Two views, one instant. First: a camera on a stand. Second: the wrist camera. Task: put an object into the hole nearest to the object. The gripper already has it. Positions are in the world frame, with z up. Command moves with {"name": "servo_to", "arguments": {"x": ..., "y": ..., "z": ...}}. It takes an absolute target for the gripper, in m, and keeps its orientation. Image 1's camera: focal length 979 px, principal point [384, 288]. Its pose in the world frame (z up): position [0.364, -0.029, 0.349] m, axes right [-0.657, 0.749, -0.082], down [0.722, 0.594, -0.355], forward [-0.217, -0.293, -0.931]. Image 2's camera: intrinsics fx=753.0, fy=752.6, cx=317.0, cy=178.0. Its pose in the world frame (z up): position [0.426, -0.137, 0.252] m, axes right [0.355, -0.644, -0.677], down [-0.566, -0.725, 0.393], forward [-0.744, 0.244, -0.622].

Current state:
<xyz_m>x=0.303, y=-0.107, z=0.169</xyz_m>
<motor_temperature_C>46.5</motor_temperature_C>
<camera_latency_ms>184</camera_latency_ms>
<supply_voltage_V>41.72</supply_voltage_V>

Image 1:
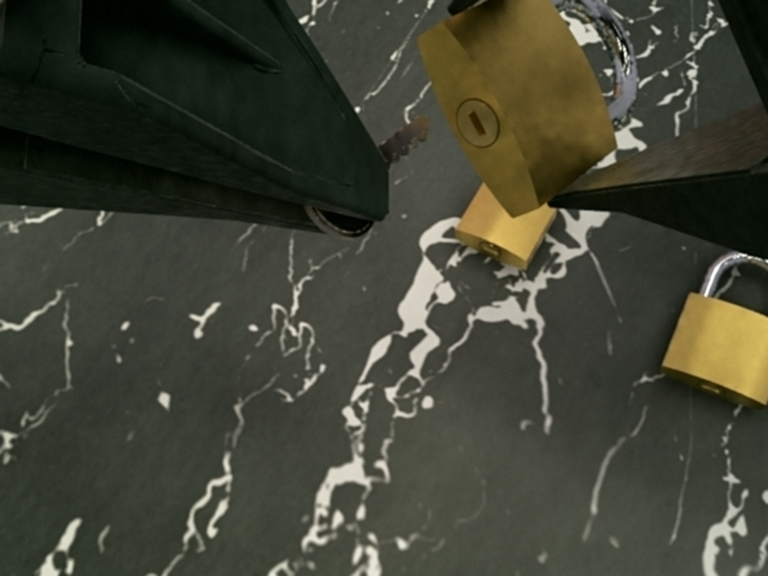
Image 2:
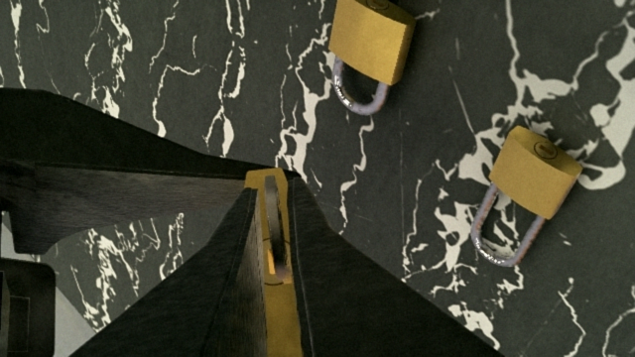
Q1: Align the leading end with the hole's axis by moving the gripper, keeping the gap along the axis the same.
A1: {"name": "servo_to", "arguments": {"x": 0.303, "y": -0.100, "z": 0.168}}

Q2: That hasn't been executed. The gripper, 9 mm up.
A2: {"name": "servo_to", "arguments": {"x": 0.303, "y": -0.107, "z": 0.178}}
